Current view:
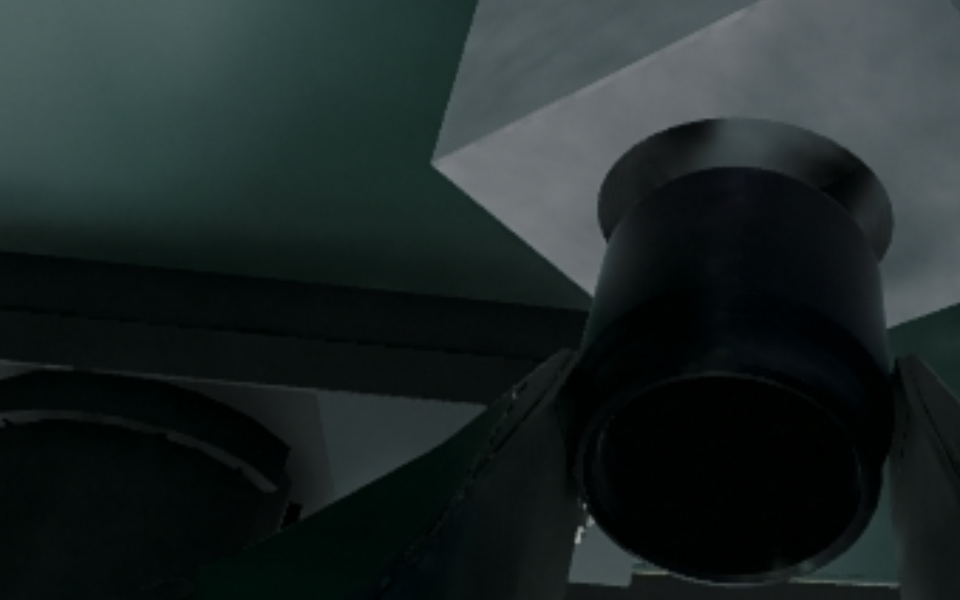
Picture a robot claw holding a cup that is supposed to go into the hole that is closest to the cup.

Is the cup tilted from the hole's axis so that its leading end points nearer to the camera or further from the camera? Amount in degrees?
15° further
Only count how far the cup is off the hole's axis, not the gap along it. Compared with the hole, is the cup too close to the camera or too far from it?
Too far
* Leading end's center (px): [742, 282]
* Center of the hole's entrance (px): [745, 223]
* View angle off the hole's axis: 50°
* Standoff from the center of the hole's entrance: 0.0054 m
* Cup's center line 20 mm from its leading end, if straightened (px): [737, 413]
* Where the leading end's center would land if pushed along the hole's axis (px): [743, 250]
